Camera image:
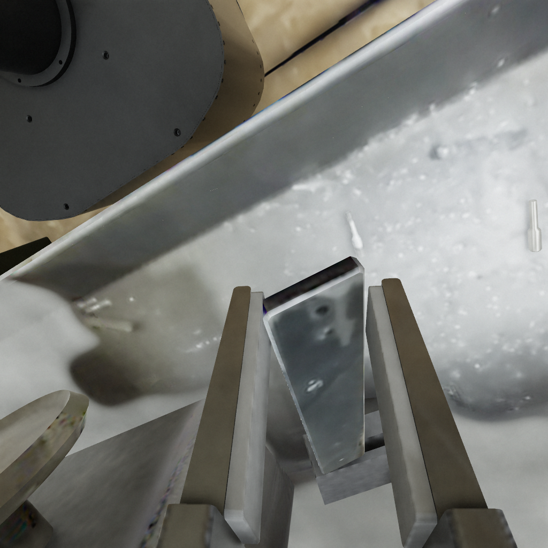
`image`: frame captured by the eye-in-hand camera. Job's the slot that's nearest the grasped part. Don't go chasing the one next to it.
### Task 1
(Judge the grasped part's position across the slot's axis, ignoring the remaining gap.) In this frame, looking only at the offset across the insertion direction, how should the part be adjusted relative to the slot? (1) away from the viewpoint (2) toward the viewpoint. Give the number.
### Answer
1
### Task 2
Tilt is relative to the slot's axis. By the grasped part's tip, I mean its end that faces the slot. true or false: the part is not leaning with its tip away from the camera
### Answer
false
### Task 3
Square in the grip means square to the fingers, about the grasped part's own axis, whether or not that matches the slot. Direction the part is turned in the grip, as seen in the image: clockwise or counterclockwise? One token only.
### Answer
counterclockwise
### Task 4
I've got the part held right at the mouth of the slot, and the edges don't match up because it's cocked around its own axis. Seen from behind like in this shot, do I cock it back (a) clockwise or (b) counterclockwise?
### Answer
a
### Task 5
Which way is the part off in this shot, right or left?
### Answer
It's off to the left.
